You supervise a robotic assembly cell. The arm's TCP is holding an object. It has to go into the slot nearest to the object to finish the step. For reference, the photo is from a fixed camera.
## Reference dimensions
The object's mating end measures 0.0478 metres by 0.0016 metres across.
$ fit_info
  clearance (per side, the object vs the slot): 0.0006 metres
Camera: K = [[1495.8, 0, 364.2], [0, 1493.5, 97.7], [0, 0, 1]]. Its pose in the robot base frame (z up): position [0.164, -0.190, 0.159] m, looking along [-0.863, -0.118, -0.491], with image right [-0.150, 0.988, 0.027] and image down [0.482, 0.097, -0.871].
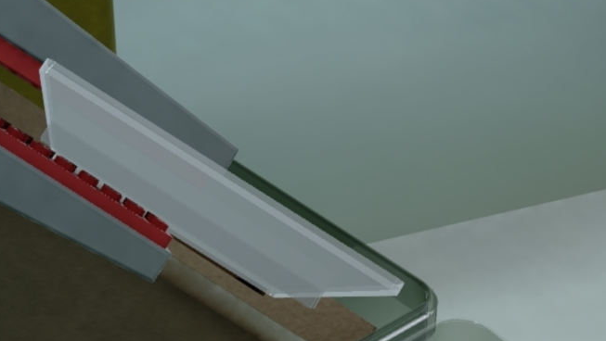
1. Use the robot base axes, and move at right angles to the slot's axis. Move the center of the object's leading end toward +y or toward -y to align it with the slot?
+y
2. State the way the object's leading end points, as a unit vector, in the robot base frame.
[-0.75, -0.29, -0.60]
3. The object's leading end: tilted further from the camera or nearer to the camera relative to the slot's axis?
further
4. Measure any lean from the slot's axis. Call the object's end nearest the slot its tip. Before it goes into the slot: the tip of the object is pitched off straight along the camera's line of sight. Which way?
Away from the lens
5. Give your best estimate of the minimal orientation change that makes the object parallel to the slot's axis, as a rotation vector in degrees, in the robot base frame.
[-9, 3, 10]
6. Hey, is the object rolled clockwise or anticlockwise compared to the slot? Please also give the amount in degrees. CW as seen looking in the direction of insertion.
1 degree clockwise
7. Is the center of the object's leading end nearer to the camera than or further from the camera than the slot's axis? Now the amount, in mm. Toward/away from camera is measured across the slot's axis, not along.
2.3 mm nearer
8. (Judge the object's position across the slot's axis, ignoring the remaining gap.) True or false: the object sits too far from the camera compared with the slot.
False
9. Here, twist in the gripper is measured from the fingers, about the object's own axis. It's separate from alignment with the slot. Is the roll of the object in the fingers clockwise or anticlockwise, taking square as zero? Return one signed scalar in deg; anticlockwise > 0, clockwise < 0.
0
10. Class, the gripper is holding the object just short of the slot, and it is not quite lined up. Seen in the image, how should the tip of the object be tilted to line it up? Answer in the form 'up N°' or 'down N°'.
up 3°
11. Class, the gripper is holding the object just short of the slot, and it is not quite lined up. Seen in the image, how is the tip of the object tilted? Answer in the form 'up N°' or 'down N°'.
down 3°
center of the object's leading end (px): (166, 225)
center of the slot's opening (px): (164, 224)
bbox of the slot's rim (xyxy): [52, 148, 270, 296]
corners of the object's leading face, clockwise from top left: (57, 152), (277, 290), (273, 297), (52, 160)
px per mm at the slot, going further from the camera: 5.1
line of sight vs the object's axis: 4 degrees
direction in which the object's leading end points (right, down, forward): [-0.19, 0.13, 0.97]
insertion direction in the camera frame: [-0.40, 0.05, 0.92]
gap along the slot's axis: 8.8 mm
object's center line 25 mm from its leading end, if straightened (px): (207, 229)
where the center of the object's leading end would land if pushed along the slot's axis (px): (153, 224)
